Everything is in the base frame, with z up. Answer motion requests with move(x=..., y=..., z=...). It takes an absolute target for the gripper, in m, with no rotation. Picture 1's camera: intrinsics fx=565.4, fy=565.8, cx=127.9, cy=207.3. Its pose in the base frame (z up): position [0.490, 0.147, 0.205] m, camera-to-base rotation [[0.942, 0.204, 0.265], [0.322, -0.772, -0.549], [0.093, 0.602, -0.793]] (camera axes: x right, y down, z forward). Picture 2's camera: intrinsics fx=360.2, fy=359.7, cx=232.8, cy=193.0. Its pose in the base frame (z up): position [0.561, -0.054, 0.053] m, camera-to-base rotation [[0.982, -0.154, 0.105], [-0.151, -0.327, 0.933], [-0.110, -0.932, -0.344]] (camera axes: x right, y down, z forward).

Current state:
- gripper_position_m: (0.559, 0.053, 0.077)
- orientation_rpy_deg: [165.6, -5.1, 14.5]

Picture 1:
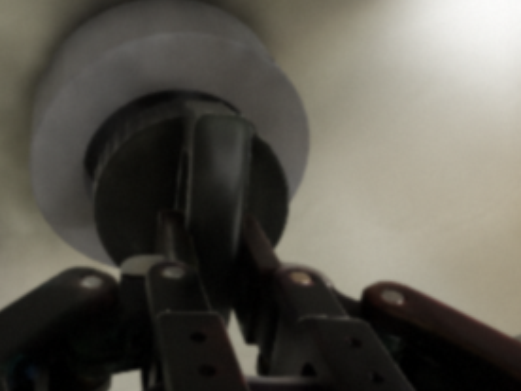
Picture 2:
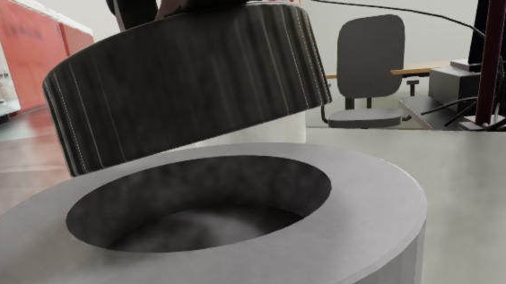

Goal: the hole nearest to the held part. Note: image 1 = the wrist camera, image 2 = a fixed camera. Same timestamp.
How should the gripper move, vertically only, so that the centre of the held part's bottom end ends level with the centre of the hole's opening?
move(x=0.559, y=0.053, z=0.064)

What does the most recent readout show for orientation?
[165.6, -5.1, 14.5]
